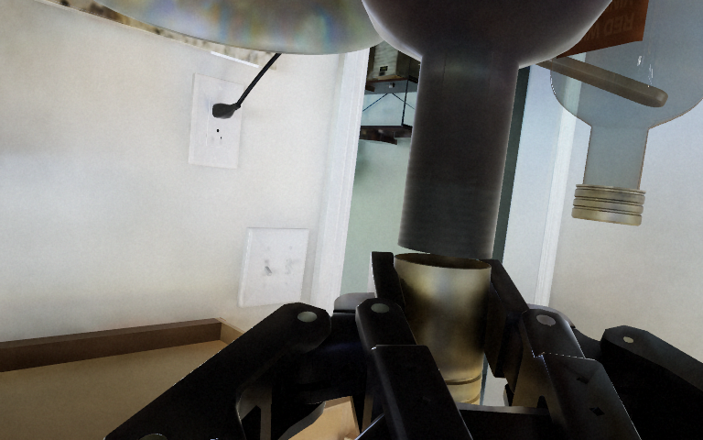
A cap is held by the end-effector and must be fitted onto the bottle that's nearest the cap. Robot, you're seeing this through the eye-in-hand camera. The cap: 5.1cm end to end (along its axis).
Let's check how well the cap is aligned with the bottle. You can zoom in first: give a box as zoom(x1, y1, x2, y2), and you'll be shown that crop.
zoom(350, 230, 540, 420)
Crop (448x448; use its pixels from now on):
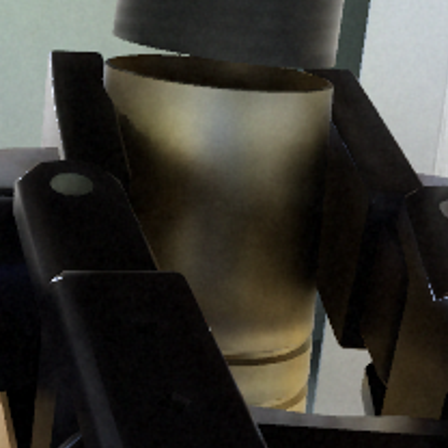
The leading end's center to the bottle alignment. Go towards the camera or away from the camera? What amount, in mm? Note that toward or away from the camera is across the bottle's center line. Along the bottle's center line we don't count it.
Hard to tell from this view: probably between 7.0 mm towards and 5.0 mm away. I'd look again from closer, or from another side.
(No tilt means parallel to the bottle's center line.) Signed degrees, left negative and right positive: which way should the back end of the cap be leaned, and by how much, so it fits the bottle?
-2°
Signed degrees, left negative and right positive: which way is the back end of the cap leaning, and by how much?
+2°
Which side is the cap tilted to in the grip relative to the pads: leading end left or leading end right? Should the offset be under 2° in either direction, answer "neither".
neither
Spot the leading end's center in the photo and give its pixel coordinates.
[217, 70]
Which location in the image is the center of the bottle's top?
[221, 47]
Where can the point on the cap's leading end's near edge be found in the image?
[215, 86]
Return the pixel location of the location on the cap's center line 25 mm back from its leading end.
[200, 255]
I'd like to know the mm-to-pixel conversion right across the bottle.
7.8
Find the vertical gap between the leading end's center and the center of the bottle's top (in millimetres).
3.3 mm
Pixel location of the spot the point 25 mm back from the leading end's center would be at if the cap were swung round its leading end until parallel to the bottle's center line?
[192, 254]
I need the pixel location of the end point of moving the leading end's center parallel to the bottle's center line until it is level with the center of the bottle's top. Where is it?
[220, 46]
